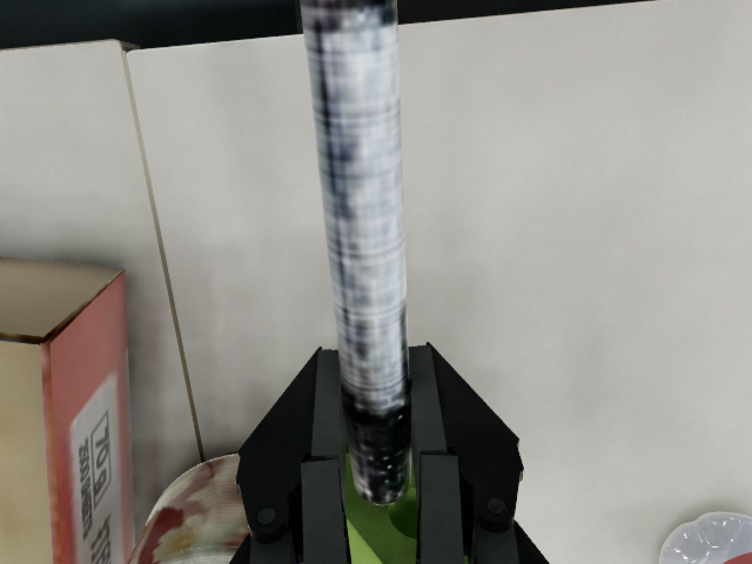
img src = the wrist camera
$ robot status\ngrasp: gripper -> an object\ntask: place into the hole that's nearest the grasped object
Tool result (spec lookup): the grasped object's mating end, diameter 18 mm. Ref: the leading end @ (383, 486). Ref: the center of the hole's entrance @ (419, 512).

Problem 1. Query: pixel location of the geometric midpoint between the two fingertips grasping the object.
(376, 387)
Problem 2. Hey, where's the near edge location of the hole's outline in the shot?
(415, 539)
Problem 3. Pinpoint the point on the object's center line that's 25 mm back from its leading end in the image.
(378, 426)
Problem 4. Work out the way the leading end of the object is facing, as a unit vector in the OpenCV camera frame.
[0.05, 0.84, 0.55]
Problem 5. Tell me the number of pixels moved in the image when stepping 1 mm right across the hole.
3.3
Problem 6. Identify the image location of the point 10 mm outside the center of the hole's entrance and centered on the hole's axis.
(423, 490)
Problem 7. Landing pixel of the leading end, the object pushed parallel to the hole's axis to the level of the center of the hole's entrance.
(379, 507)
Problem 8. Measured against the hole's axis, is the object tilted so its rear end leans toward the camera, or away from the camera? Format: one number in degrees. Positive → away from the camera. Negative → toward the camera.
-2
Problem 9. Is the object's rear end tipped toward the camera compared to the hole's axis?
Yes
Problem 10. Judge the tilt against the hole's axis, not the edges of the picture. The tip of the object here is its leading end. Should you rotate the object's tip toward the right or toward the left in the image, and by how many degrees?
Toward the left, 8°
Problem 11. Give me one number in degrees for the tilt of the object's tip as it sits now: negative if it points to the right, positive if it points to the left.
-8°
